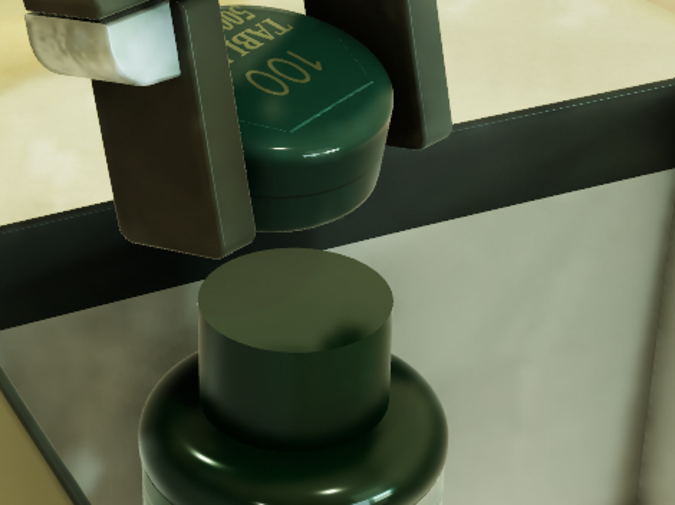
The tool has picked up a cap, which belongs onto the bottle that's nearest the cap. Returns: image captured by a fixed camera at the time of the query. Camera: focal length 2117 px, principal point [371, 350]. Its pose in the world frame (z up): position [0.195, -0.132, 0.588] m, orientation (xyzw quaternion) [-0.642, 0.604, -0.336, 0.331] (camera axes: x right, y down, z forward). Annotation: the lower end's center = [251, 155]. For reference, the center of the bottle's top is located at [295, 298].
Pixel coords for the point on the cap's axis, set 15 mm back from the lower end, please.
[262, 73]
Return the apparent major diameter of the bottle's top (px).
195 px
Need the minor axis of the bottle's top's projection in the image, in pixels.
104 px
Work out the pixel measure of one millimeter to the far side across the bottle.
3.4
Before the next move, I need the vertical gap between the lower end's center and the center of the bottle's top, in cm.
2.34 cm
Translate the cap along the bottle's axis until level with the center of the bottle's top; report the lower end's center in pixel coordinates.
[251, 286]
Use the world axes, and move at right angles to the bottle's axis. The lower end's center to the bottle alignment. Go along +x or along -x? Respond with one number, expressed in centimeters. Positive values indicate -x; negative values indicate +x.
+0.29
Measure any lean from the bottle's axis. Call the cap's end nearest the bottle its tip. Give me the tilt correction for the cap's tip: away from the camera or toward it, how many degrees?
Toward the camera, 7°
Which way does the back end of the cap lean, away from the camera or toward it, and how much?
Toward the camera, 7 degrees.
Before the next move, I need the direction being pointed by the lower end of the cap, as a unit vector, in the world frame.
[0.11, 0.12, -0.99]
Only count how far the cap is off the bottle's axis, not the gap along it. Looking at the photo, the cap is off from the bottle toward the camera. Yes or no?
No
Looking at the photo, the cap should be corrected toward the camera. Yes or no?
Yes
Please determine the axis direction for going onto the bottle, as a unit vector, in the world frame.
[0.00, 0.00, -1.00]
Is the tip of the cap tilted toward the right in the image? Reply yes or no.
no
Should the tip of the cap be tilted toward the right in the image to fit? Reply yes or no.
yes
